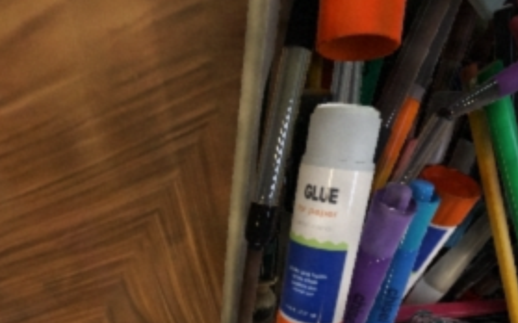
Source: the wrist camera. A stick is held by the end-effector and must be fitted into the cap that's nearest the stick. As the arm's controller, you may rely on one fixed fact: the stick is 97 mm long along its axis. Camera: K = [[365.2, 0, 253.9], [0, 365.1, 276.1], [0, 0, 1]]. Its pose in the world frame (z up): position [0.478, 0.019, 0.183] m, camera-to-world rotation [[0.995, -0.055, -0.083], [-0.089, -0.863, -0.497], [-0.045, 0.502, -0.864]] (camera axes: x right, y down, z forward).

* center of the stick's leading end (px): [347, 107]
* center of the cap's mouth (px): [356, 48]
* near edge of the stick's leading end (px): [347, 102]
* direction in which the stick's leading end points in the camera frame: [0.10, -0.94, -0.32]
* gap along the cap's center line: 19.0 mm
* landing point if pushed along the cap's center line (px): [352, 46]
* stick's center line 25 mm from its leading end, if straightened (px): [341, 181]
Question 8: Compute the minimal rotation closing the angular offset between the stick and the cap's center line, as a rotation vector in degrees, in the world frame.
[-4, 2, 4]
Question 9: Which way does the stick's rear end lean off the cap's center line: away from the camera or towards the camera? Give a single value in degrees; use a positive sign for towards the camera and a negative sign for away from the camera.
-4
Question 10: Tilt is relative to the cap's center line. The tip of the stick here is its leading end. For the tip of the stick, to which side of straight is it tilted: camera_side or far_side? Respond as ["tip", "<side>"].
["tip", "camera_side"]
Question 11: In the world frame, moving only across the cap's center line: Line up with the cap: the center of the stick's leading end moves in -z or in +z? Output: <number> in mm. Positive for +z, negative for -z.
-2.1
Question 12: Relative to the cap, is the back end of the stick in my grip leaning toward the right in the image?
No
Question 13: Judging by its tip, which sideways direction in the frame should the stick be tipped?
Left
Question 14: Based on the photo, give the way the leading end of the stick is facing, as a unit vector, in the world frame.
[0.17, 0.96, -0.20]
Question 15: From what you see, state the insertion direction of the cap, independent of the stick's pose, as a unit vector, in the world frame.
[0.10, 0.96, -0.28]
